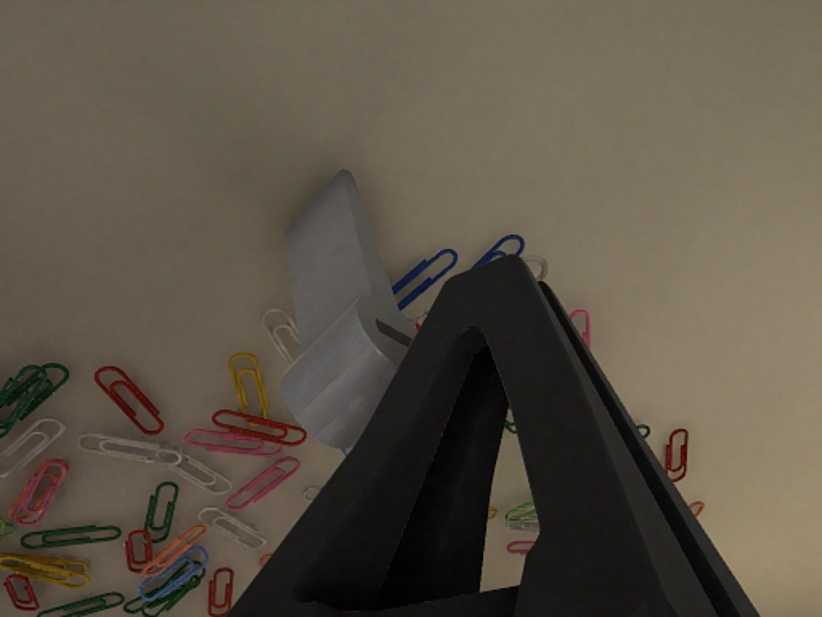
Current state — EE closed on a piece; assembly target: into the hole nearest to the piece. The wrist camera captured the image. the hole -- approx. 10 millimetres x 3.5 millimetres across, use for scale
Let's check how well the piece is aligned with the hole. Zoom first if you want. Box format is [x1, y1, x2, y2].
[330, 250, 500, 420]
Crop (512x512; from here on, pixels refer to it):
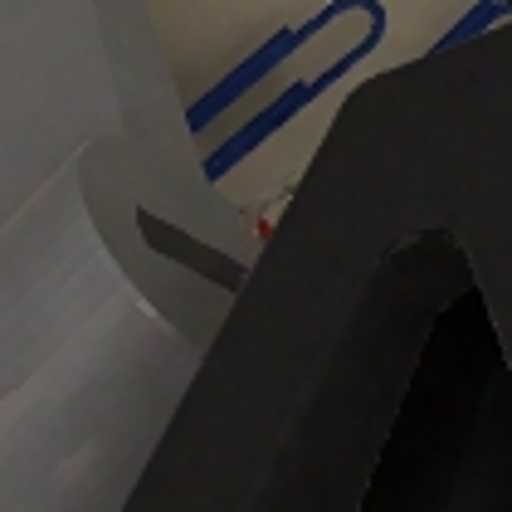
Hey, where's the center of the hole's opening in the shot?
(199, 257)
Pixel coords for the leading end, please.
(251, 258)
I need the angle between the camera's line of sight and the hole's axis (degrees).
66.1°
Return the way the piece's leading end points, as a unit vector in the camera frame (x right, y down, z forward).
[-0.80, 0.48, 0.36]
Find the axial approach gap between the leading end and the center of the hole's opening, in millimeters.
1.5 mm
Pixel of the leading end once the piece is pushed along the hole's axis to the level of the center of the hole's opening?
(233, 275)
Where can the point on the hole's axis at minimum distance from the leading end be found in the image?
(217, 240)
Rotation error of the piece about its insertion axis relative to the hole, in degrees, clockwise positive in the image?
+7.9
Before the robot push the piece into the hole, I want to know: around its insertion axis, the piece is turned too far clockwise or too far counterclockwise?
Too far clockwise
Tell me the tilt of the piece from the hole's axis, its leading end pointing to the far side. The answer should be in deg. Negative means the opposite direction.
-0.5
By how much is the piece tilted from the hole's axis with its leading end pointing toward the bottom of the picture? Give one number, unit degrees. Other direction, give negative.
-11.7
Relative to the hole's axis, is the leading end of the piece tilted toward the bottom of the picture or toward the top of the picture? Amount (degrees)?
up, 11.7°
